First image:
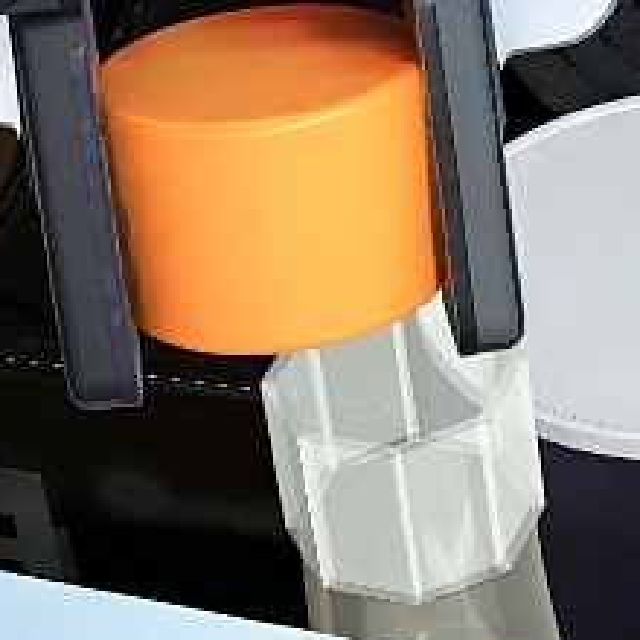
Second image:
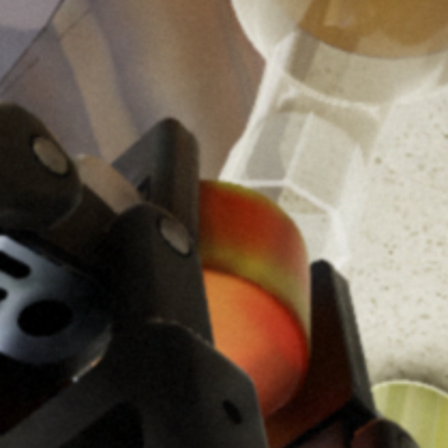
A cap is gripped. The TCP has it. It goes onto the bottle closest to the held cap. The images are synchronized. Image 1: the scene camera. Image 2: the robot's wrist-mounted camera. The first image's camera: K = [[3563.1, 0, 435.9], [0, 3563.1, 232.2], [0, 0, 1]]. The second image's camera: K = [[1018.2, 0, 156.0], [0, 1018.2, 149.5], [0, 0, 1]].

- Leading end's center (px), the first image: (288, 287)
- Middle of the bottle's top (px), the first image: (393, 370)
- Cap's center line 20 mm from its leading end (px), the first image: (261, 88)
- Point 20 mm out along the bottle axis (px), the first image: (367, 203)
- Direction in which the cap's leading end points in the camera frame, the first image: [0.11, 0.91, 0.39]
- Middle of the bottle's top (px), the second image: (275, 235)
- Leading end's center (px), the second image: (211, 258)
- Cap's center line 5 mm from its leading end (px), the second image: (208, 278)
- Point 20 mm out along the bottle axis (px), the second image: (244, 320)
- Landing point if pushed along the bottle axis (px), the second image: (234, 205)
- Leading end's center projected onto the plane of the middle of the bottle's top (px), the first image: (307, 396)
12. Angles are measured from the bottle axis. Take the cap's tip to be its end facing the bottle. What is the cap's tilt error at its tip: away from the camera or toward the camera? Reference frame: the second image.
The tip is off by 10.5° away from the camera.
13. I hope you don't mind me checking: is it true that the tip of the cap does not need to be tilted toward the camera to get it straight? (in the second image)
No
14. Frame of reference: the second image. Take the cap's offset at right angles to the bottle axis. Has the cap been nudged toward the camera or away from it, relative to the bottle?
Toward it
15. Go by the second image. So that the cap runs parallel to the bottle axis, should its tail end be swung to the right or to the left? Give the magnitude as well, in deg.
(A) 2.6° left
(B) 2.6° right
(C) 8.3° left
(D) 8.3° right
C
